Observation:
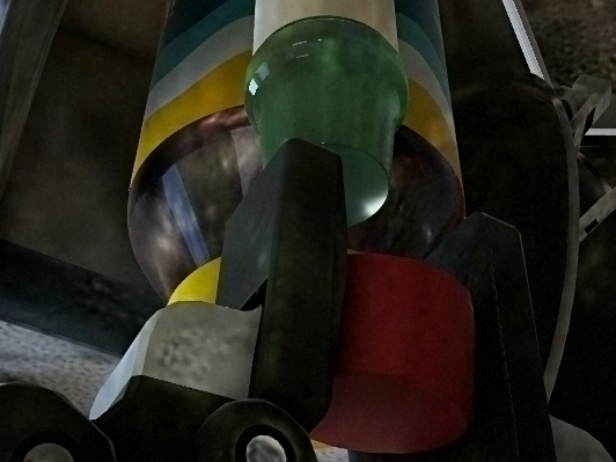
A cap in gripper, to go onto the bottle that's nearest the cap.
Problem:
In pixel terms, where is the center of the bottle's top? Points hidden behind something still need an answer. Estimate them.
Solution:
[327, 188]
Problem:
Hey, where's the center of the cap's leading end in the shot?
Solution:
[379, 301]
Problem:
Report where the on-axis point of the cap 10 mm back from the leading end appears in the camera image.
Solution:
[371, 378]
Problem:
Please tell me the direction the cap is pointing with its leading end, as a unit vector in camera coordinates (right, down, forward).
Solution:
[0.11, -0.78, 0.61]
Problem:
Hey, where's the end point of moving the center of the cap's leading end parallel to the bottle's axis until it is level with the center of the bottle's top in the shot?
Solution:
[372, 176]
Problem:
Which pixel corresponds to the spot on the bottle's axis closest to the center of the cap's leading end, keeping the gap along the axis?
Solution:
[328, 314]
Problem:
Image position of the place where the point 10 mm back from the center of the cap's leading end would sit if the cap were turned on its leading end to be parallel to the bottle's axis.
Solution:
[383, 372]
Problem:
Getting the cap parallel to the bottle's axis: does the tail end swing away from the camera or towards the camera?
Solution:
towards
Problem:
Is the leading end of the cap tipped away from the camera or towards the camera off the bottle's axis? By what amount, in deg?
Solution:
towards, 8 degrees
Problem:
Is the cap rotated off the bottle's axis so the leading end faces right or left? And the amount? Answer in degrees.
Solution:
right, 8 degrees
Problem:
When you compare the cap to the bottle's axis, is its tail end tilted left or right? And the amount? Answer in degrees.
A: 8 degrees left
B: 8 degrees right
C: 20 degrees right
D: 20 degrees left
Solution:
A
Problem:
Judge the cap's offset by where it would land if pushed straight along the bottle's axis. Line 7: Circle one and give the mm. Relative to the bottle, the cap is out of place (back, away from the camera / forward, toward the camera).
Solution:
Forward, toward the camera, 2.2 mm
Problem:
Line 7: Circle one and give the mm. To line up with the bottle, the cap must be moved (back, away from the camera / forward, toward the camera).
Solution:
Back, away from the camera, 2.2 mm
